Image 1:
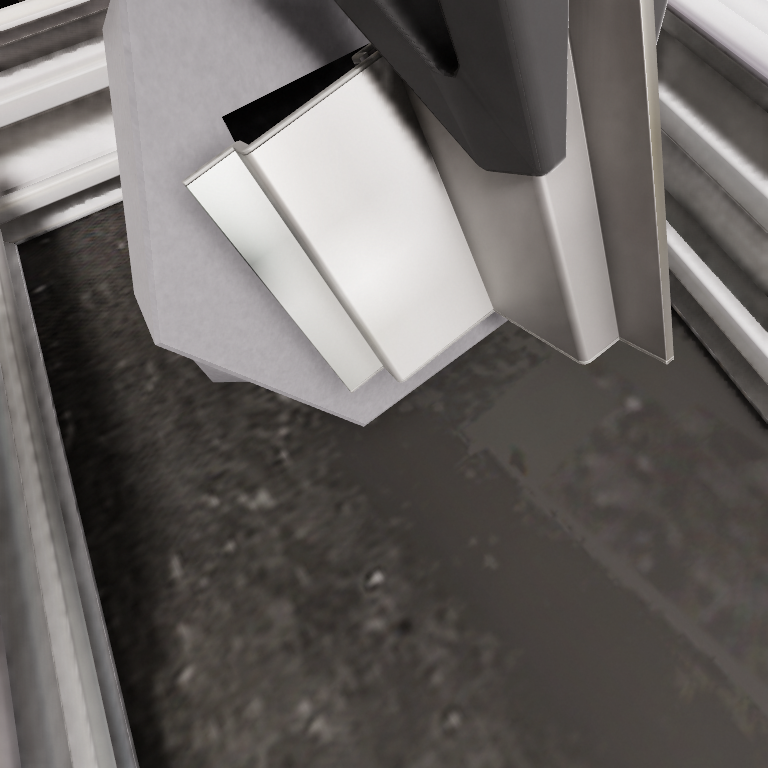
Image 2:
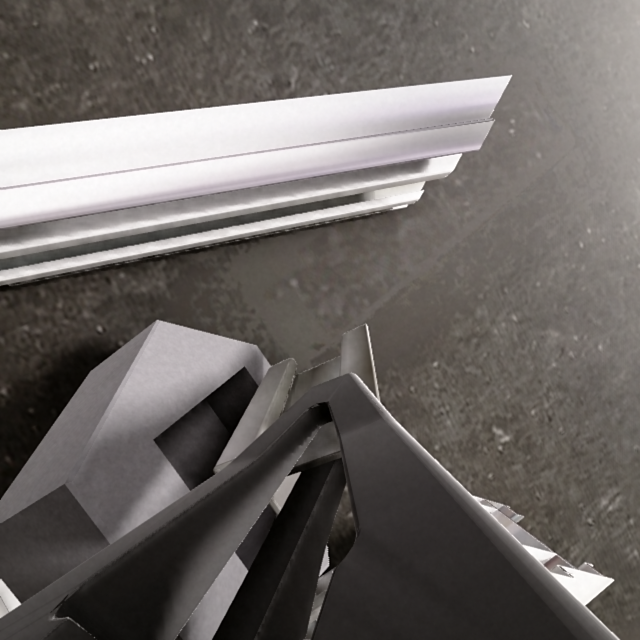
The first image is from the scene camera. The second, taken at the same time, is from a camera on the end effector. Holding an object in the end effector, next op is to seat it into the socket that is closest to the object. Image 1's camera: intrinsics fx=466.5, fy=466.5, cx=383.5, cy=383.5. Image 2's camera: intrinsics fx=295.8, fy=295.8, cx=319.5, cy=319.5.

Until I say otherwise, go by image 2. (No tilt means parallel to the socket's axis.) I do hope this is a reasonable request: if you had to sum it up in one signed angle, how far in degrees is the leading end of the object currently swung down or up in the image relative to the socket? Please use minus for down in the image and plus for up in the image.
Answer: +5°

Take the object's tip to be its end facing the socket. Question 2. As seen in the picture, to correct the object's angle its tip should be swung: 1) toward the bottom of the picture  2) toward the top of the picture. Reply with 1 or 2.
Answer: 1

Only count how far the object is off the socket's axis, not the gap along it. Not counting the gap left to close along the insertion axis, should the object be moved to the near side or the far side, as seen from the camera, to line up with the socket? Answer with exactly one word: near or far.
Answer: near

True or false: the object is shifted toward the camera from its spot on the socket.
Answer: False

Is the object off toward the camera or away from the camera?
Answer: away from the camera

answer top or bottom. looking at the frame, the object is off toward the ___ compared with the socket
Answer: bottom

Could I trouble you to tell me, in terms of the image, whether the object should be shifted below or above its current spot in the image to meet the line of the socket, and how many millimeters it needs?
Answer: Above, 8 mm

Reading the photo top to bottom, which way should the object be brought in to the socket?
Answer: Toward the top

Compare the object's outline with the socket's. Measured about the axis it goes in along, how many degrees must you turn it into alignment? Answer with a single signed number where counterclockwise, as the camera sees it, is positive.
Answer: -8 degrees

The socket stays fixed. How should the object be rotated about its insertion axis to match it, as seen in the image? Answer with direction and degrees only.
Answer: clockwise 8 degrees

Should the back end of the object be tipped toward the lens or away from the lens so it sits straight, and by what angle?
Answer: Toward the lens, 5°

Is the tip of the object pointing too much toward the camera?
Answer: Yes
